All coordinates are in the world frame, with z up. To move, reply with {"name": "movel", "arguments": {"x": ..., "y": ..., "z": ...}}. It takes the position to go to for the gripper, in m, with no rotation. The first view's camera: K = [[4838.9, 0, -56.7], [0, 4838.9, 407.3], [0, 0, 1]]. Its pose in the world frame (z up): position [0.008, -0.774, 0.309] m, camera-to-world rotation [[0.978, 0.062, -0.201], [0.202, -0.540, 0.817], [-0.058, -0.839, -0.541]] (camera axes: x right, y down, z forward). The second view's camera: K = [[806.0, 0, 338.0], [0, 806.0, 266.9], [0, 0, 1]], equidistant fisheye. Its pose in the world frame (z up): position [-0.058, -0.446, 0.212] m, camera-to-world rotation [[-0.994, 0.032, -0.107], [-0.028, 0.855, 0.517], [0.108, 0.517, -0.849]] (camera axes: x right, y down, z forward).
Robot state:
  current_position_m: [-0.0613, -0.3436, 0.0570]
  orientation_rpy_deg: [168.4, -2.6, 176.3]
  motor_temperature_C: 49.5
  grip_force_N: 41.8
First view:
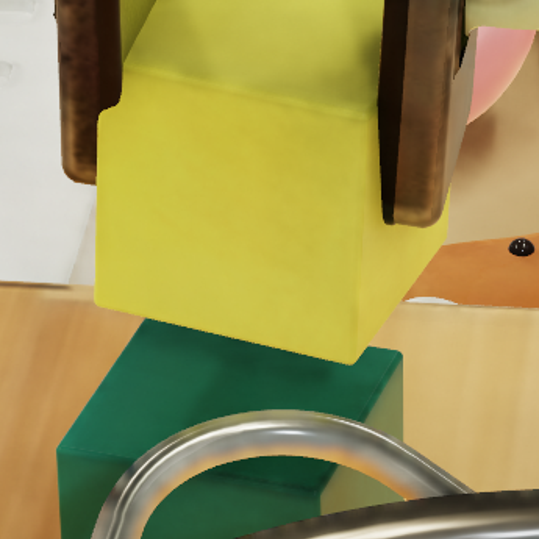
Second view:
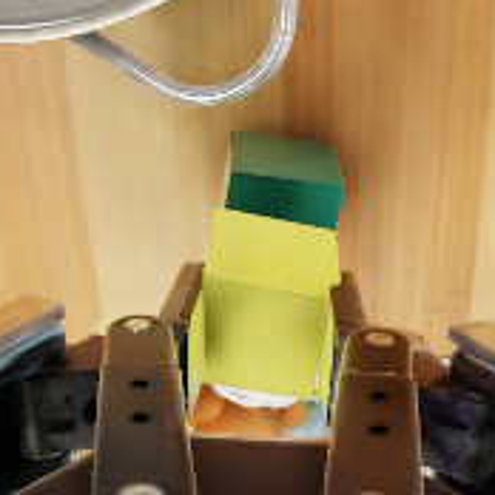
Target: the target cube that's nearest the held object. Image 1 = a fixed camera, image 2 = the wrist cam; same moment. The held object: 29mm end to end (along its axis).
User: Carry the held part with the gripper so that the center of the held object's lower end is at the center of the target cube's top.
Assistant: {"name": "movel", "arguments": {"x": -0.0656, "y": -0.3463, "z": 0.0429}}
